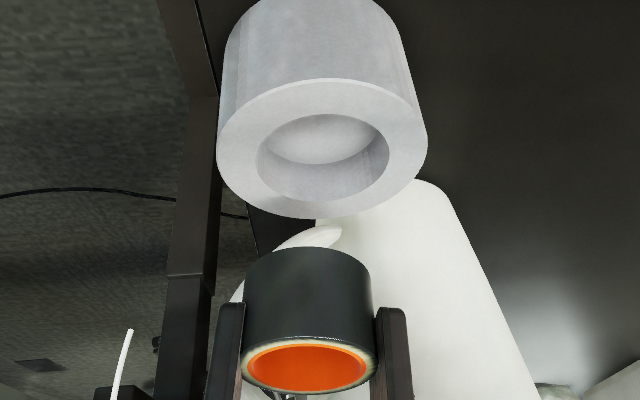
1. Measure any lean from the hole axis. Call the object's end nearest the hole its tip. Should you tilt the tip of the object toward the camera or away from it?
toward

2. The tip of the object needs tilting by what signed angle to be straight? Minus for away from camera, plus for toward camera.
+7°

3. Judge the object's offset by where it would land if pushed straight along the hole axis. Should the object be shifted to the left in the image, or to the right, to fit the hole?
It should be shifted to the right.

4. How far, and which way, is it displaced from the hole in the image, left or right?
6.5 mm left

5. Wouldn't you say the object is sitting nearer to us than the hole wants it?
No

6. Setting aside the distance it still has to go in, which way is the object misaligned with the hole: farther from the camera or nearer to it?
Farther

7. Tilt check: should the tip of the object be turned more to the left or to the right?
left
